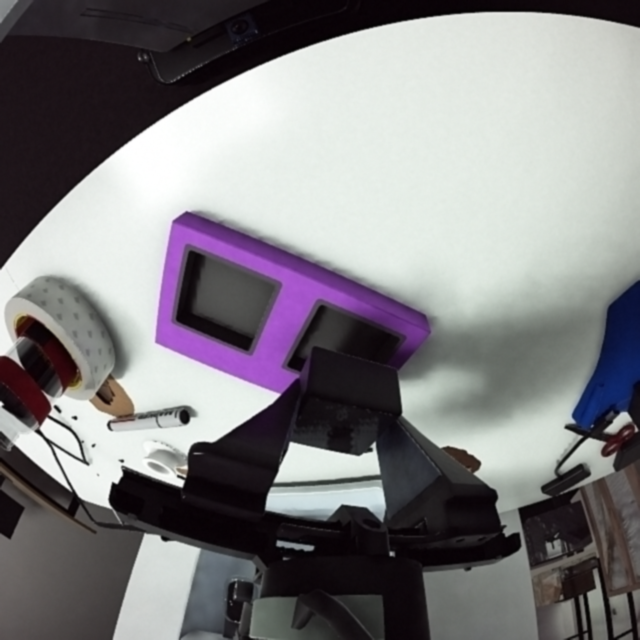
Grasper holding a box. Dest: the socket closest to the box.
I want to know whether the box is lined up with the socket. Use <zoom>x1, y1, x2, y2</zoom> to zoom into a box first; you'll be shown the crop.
<zoom>250, 260, 440, 450</zoom>
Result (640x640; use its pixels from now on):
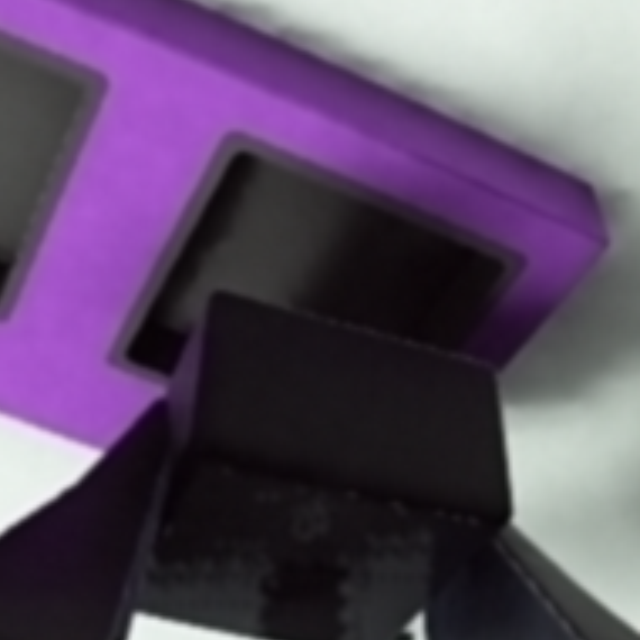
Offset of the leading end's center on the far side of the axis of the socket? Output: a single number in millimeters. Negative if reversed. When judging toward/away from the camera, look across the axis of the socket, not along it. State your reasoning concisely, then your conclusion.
Leading end at (304, 418), socket at (307, 315)
Gap along the axis ≈ 17.0 mm
Pushed straight in, it lands at (308, 349)
Its miss has a component of 33.7 px to the far side
Scale that way ≈ 4.12 px/mm
Offset = 33.7 / 4.12 = 8.2 mm
Answer: +8.2
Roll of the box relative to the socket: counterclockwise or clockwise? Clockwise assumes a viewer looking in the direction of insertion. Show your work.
Across its leading end, its midline runs from (168, 382) to (432, 450)
Matched to the socket, that would run from (172, 373) to (426, 458)
So it's rolled about 6° counterclockwise
Answer: counterclockwise
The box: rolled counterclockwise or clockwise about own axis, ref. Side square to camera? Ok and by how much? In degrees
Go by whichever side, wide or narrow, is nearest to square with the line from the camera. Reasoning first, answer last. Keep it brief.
Across its leading end, its midline runs from (168, 382) to (432, 450)
Square to the camera, that would run from (163, 412) to (446, 422)
So it's rolled about 19° clockwise
Answer: clockwise, 19 degrees
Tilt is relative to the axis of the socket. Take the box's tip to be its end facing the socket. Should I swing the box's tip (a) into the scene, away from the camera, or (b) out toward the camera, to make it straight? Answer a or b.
a
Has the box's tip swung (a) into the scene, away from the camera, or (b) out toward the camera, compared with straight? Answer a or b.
b
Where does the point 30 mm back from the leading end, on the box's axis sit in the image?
(297, 571)
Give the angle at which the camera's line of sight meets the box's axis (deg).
51 degrees
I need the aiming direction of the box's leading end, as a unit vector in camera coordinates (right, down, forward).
[0.08, -0.64, 0.77]
